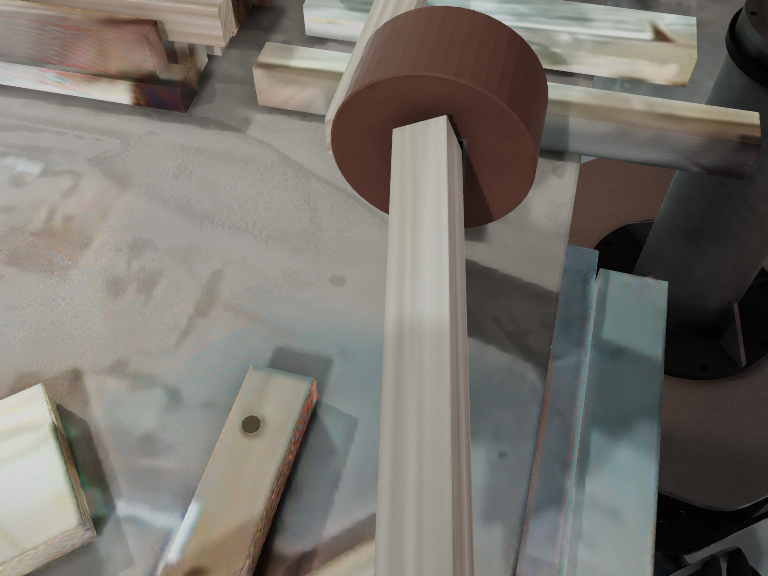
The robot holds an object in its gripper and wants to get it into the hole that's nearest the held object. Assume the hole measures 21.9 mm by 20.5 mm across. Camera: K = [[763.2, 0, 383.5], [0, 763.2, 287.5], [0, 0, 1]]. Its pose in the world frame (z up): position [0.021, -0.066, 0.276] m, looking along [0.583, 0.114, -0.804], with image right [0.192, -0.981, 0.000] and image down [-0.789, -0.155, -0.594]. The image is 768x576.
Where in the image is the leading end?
(427, 139)

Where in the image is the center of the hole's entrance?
(430, 160)

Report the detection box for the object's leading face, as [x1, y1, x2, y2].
[392, 114, 462, 163]

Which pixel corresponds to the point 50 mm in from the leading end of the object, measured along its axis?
(427, 265)

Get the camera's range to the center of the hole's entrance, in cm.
26.4 cm

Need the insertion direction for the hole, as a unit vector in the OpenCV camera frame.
[0.24, -0.78, 0.58]

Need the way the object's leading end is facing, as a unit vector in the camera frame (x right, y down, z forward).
[0.04, -0.82, 0.57]

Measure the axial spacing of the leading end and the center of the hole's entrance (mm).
6.4 mm

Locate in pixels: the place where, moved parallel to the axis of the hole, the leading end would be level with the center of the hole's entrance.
(431, 126)

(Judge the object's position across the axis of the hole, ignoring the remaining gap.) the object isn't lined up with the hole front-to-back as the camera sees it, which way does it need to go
back, away from the camera

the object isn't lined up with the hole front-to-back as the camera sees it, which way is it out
forward, toward the camera

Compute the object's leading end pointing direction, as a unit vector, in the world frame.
[0.99, 0.16, 0.03]

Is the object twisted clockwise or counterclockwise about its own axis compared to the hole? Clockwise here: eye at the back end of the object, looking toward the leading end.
counterclockwise

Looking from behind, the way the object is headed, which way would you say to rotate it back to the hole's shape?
Clockwise.

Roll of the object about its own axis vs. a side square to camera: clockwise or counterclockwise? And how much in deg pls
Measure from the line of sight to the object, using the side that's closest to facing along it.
counterclockwise, 19°

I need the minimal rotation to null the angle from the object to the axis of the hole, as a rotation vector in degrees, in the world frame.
[0, 2, -12]

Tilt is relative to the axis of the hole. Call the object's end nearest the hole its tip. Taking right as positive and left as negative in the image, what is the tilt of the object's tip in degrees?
-12°

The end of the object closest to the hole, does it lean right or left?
It leans left.
